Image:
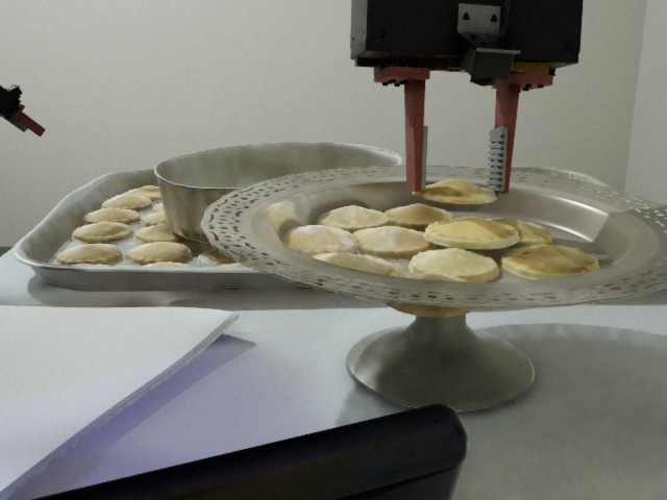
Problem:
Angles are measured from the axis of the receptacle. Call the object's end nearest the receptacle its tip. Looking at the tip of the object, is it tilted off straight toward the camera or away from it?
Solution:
Toward
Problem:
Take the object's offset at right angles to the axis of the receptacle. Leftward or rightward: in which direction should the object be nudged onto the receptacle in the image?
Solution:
Leftward
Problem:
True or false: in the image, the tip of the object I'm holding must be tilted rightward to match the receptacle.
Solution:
True
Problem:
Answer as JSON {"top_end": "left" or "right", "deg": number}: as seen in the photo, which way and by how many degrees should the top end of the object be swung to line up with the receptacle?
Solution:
{"top_end": "left", "deg": 2}
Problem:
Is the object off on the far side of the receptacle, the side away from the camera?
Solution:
Yes
